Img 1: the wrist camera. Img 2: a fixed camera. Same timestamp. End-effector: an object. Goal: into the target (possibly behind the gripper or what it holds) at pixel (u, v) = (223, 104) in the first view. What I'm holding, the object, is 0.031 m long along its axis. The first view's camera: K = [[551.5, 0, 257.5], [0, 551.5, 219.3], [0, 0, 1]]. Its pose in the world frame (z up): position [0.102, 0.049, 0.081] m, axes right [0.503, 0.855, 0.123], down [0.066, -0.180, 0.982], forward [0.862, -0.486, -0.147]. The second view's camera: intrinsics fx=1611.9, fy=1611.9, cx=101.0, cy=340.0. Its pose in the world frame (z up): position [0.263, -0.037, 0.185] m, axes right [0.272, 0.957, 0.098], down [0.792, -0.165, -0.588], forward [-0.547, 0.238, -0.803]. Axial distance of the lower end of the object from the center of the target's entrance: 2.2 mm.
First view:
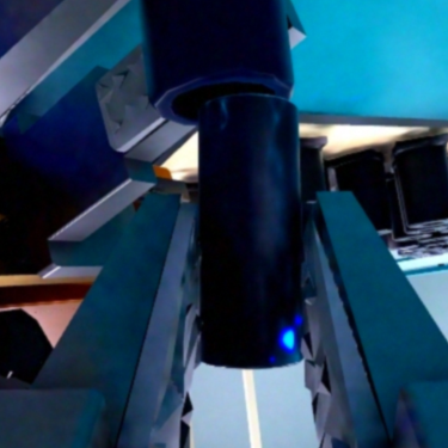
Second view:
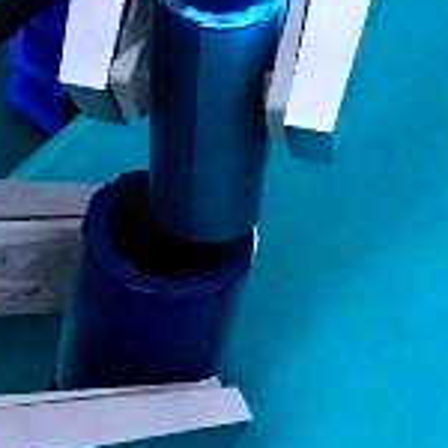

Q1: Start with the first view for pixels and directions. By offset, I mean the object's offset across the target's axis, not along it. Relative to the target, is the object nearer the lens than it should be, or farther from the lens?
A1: Nearer
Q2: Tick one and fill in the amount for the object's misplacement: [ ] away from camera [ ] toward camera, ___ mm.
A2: Toward camera, 3.1 mm
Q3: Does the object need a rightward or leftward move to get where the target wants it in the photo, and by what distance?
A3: Leftward, 3.1 mm
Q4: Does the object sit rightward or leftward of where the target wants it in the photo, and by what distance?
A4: Rightward, 3.1 mm
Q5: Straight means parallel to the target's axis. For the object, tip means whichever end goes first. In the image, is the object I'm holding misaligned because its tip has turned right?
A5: Yes
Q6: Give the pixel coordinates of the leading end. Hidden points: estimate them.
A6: (248, 108)
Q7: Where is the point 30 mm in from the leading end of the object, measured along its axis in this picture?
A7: (251, 353)
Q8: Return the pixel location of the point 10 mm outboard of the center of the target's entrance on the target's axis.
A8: (232, 178)
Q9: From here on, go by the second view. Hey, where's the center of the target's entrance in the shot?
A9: (170, 227)
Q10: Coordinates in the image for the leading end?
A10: (207, 200)
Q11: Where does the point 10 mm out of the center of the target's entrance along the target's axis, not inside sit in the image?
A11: (183, 164)
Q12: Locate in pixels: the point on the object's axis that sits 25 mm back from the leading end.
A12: (217, 27)
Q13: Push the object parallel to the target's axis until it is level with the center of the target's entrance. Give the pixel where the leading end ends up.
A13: (204, 213)
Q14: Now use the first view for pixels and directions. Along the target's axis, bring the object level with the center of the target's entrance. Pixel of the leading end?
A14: (246, 92)
